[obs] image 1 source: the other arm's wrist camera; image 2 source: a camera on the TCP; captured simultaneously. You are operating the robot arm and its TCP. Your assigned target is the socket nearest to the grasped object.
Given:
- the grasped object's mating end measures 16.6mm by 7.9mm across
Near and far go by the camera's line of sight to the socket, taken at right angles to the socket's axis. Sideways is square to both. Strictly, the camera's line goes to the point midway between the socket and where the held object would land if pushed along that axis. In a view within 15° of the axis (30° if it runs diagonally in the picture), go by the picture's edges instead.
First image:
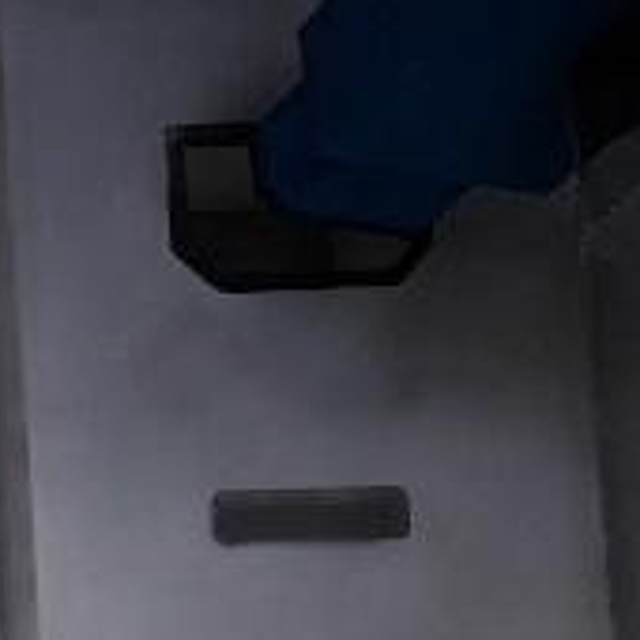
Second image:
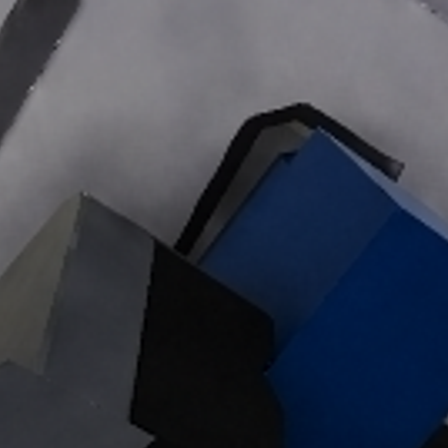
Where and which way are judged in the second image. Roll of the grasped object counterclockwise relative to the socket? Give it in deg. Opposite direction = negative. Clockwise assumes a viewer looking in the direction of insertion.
-4
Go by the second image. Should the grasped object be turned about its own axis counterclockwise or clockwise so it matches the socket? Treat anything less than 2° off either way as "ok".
Counterclockwise
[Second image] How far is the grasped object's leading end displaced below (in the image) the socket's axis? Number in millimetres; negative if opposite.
-0.2
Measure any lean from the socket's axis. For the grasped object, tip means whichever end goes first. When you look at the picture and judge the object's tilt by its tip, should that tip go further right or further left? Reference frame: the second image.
The tip should go further right.
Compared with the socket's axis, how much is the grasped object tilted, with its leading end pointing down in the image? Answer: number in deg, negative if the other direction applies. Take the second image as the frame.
-14
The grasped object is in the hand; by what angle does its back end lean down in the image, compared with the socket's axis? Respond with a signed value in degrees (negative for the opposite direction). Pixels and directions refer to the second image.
14
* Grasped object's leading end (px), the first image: (338, 189)
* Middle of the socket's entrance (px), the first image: (300, 205)
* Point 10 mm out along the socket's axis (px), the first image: (372, 139)
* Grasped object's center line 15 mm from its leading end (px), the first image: (486, 54)
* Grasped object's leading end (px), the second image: (270, 235)
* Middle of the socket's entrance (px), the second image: (275, 231)
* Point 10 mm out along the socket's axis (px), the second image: (296, 246)
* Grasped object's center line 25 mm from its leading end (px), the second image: (353, 378)
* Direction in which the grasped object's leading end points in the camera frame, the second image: [-0.20, -0.37, 0.91]
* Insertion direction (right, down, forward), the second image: [-0.16, -0.14, 0.98]
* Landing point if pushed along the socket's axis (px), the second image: (262, 229)
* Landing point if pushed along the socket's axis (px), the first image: (306, 218)
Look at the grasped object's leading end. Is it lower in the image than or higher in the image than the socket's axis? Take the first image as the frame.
Lower
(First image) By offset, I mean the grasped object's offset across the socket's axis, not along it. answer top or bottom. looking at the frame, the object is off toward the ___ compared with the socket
bottom
